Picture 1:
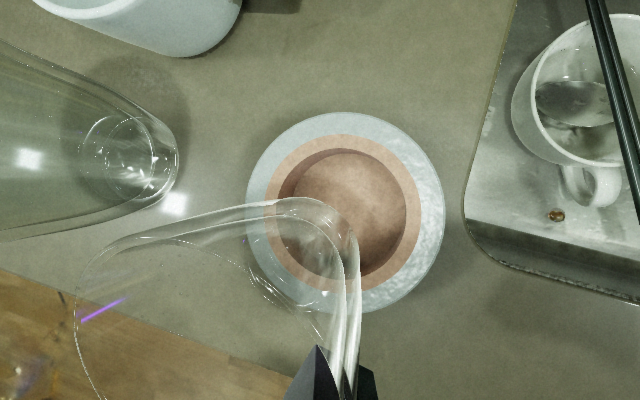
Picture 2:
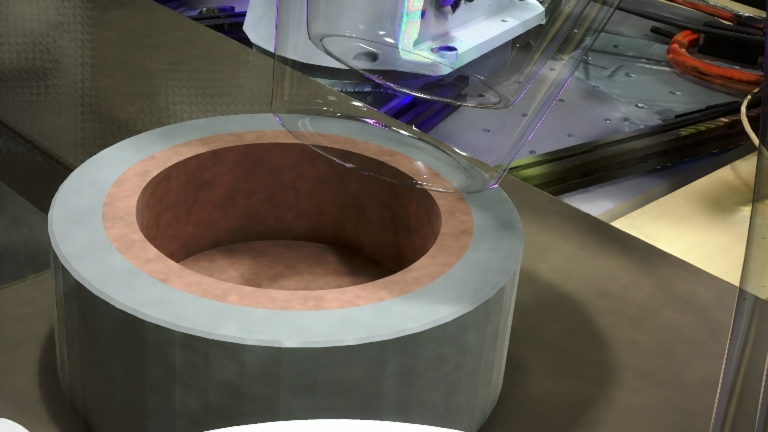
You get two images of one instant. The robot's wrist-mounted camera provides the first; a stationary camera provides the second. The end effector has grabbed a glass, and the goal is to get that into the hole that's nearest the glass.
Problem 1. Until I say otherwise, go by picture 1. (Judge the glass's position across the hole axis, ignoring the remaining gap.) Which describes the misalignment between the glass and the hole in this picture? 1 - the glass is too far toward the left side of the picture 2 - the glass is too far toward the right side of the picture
1
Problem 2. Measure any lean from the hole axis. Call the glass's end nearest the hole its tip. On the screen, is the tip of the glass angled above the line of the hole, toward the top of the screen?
Yes
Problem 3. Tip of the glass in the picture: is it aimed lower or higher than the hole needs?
higher
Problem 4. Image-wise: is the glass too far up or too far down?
Too far down
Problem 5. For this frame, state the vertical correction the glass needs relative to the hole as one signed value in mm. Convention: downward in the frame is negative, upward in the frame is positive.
+13.6 mm
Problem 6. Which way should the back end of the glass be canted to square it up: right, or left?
It should be canted right.
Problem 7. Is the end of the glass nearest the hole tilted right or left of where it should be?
right
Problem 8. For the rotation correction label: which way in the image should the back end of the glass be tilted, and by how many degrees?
Right, 7°
